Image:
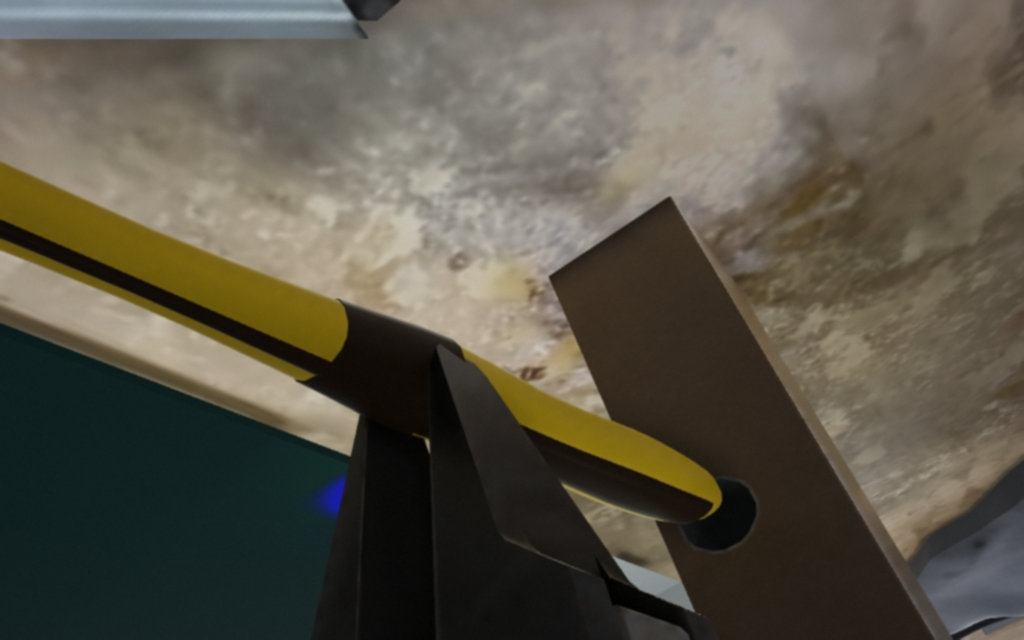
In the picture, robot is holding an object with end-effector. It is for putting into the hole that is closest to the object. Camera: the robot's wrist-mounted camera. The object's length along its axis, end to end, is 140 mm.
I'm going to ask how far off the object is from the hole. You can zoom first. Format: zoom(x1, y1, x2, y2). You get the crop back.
zoom(550, 410, 780, 640)
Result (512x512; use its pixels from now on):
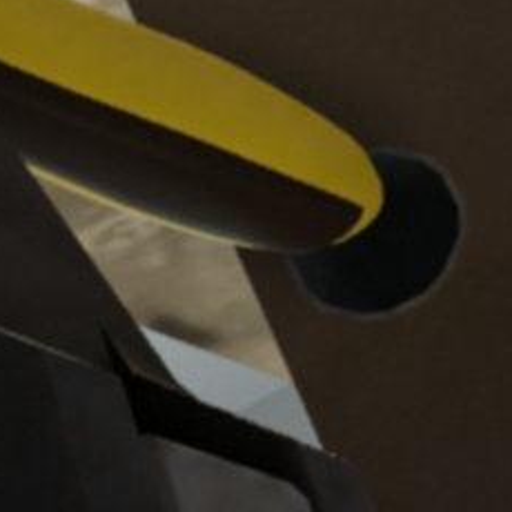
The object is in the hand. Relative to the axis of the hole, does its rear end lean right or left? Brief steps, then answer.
Leading end at x=352, y=211
30 mm back along its center line: x=121, y=114
If it were straight, that would be at x=176, y=89
The difference has a component of 58.9 px left
At about 15.33 px/mm, that's 58.9 / 15.33 = 3.8 mm
Its rear end leans asin(3.8 / 30) = 7° that way, so its leading end points right
Answer: Left
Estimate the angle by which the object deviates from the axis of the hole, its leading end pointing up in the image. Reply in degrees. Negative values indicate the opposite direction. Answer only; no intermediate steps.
1
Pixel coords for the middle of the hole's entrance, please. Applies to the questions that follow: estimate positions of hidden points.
x=373, y=232
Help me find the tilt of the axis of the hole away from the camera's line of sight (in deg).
23 deg
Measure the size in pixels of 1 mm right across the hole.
13.2
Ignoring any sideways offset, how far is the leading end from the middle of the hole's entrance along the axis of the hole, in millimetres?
5.4 mm
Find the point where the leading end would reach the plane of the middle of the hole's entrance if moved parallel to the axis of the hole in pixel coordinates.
x=377, y=229
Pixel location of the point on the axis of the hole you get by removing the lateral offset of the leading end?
x=348, y=214
